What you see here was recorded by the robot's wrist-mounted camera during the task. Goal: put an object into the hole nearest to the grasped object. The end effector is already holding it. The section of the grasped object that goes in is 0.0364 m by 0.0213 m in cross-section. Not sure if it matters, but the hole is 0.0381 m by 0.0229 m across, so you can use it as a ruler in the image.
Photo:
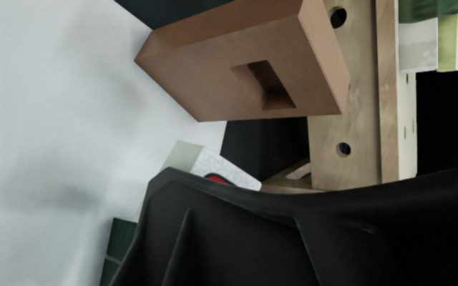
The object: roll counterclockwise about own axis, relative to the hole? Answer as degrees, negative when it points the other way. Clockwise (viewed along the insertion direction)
+9.2

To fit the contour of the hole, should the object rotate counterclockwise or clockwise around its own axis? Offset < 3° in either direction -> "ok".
clockwise

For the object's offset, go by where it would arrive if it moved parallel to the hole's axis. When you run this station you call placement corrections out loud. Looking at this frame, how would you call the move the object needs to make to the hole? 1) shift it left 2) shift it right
2

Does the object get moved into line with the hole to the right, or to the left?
right

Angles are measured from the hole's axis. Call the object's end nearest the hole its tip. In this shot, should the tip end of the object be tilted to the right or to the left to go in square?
It should be tilted to the left.

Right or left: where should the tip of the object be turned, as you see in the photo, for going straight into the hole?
left

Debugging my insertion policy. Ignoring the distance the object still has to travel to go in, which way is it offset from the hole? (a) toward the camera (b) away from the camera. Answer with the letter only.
a

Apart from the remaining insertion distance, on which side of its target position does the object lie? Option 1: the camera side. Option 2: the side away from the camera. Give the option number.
1

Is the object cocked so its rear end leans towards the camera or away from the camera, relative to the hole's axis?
away

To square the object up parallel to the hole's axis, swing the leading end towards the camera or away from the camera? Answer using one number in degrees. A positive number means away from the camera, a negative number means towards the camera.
+11.6
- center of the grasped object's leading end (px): [220, 161]
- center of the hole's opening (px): [264, 88]
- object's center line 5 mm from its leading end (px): [215, 171]
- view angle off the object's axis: 81.8°
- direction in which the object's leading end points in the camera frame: [0.44, -0.87, 0.21]

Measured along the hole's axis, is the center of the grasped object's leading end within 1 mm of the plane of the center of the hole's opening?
no
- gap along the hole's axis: 51.8 mm
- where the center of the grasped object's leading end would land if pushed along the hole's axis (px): [254, 70]
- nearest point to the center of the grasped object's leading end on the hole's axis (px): [234, 175]
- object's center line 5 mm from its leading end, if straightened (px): [217, 171]
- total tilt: 13.4°
